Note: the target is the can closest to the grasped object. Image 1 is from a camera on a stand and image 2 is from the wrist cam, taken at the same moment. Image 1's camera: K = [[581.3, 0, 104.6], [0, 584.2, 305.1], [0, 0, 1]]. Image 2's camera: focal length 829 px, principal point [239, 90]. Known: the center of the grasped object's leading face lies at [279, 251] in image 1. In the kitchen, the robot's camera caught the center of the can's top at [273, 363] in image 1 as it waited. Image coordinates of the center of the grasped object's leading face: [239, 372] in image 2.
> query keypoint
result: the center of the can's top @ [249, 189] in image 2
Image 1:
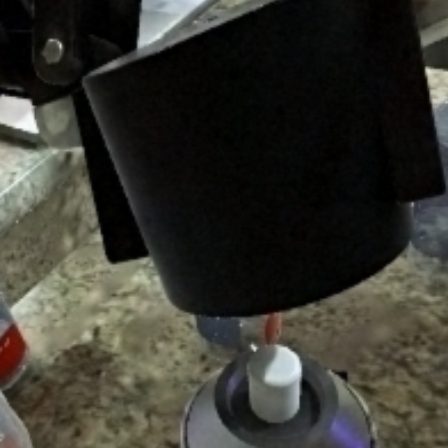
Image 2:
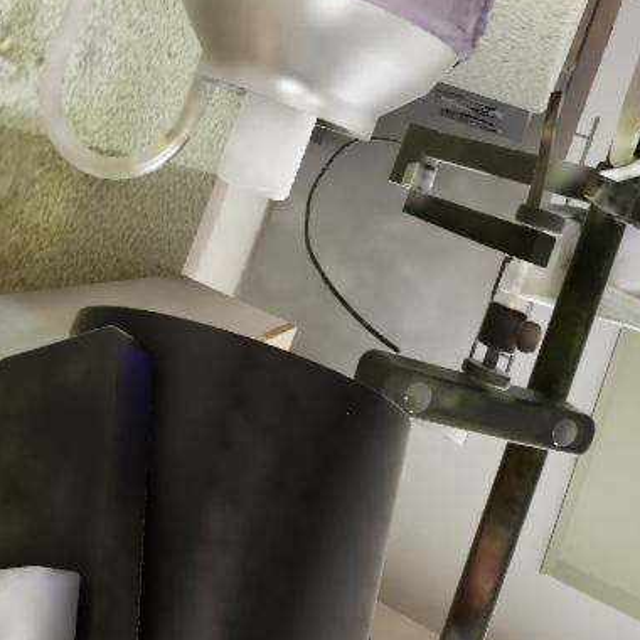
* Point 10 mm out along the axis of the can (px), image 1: [273, 336]
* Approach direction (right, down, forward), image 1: [0.22, 0.65, 0.73]
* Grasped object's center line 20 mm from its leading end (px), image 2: [195, 515]
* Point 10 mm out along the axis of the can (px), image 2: [227, 248]
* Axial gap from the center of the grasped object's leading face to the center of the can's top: 25.5 mm
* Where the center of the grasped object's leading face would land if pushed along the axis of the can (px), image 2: [299, 211]
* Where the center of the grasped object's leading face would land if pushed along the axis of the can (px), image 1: [279, 327]
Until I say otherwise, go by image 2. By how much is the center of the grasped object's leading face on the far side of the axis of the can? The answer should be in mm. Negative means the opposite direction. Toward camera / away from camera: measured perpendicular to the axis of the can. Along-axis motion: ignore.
-6.6
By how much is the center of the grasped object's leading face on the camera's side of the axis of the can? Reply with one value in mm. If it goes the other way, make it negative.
6.6
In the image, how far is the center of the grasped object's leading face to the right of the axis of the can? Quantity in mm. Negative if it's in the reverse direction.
8.4
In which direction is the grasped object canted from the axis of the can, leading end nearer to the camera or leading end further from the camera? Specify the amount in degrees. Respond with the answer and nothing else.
24 degrees further
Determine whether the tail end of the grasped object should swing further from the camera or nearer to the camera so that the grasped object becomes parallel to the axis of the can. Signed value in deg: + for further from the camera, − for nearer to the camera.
24
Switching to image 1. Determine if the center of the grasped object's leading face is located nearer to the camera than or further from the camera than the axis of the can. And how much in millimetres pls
10.6 mm further
